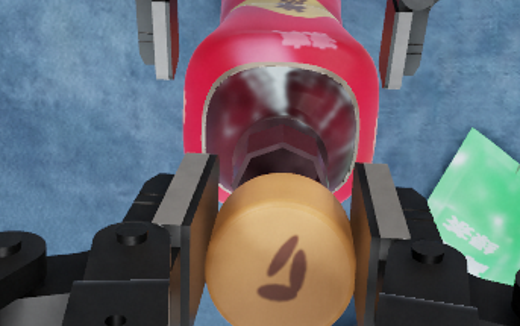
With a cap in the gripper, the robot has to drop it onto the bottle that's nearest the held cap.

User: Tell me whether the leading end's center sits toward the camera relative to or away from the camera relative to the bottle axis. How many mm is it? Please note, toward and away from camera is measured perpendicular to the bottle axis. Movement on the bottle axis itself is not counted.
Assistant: Toward, 0.6 mm

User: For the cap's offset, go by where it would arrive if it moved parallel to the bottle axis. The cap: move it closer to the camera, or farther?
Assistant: Farther

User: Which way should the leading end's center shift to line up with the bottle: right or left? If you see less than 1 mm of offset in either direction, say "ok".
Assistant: ok

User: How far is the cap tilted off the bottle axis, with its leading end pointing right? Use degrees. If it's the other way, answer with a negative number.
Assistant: 1

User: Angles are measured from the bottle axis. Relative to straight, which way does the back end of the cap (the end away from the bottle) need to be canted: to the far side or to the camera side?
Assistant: Far side

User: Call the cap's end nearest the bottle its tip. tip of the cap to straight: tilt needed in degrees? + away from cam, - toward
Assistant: -6°

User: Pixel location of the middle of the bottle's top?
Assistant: x=280, y=188

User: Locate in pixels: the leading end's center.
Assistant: x=282, y=239

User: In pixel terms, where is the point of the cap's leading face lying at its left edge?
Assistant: x=212, y=238

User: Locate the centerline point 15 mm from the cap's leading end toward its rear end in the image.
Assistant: x=280, y=268

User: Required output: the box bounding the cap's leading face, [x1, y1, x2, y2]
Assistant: [213, 172, 351, 304]

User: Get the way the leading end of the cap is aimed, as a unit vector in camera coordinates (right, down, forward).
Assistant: [0.04, -0.16, 0.99]

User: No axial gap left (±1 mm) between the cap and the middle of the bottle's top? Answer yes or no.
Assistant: No

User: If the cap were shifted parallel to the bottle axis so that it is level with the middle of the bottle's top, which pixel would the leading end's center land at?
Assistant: x=281, y=186

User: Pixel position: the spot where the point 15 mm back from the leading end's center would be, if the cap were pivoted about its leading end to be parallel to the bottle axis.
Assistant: x=282, y=275
